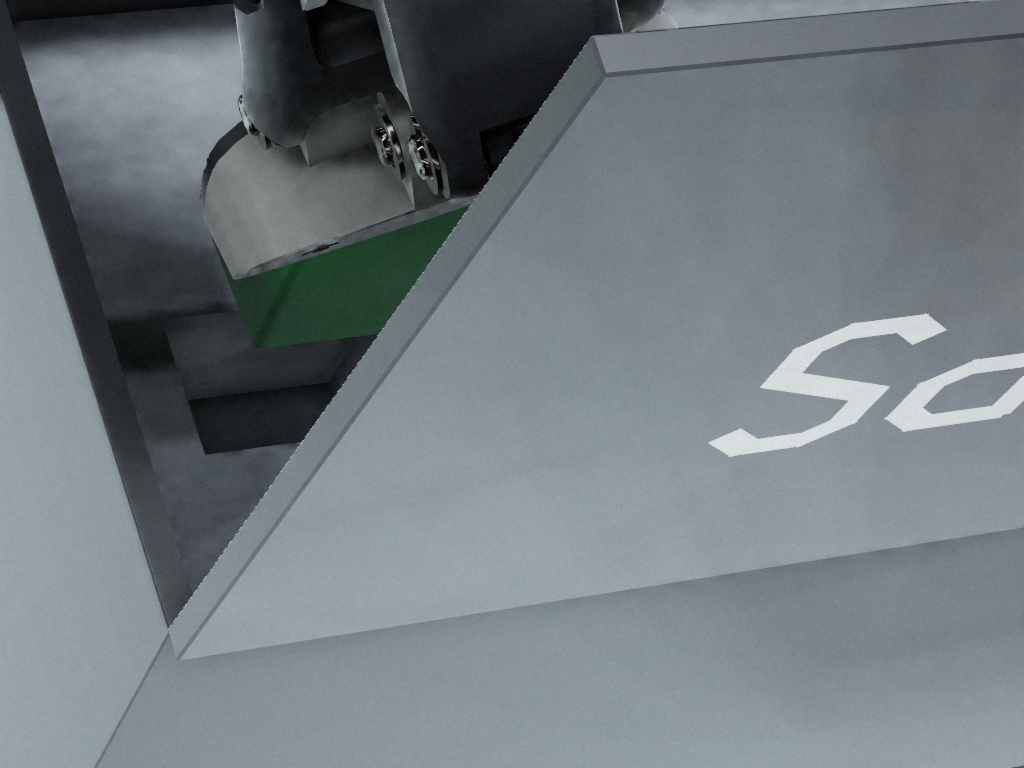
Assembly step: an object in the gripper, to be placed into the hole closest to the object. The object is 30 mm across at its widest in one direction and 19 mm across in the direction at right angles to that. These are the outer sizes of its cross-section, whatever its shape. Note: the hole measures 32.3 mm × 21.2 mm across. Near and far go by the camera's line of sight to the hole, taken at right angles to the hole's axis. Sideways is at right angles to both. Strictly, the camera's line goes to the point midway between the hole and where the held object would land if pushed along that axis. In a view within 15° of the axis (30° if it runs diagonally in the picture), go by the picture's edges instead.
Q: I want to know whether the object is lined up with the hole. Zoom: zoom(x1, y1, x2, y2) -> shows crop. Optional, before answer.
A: zoom(110, 100, 530, 520)
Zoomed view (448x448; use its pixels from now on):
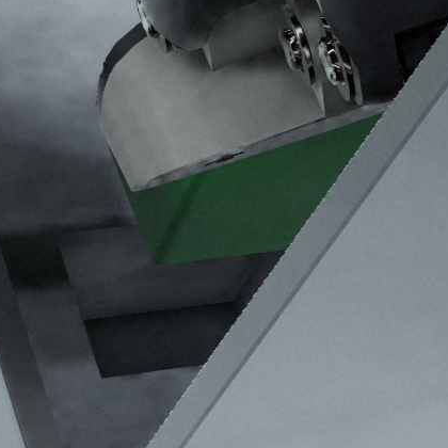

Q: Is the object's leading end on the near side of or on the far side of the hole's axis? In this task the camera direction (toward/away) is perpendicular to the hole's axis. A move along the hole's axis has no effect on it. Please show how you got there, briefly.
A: Lower end at [237, 194], hole at [195, 290]
Gap along the axis ≈ 15.3 mm
Pushed straight in, it lands at [203, 257]
Its miss has a component of 32.9 px to the far side
Scale that way ≈ 6.44 px/mm
Offset = 32.9 / 6.44 = 5.1 mm
Final answer: Far side

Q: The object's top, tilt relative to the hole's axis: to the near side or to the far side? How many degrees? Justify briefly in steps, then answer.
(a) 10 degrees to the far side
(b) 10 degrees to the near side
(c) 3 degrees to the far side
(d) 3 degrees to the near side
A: Lower end at [237, 194]
10 mm back along its center line: [261, 148]
If it were straight, that would be at [260, 151]
The difference has a component of 3.7 px to the far side
At about 6.51 px/mm, that's 3.7 / 6.51 = 0.6 mm
Its top leans asin(0.6 / 10) = 3° that way, so its lower end points to the near side
Final answer: c

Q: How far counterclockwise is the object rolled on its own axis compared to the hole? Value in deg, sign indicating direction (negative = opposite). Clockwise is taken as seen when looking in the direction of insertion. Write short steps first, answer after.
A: Across its lower end, its midline runs from [127, 207] to [345, 182]
Matched to the hole, that would run from [126, 206] to [345, 183]
So it's rolled about 1° counterclockwise
Final answer: 1
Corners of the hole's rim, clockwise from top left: [53, 233], [286, 205], [336, 347], [100, 379]
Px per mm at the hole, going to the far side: 6.5
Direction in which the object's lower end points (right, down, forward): [-0.32, 0.55, 0.77]
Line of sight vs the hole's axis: 35 degrees
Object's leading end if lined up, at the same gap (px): [229, 228]
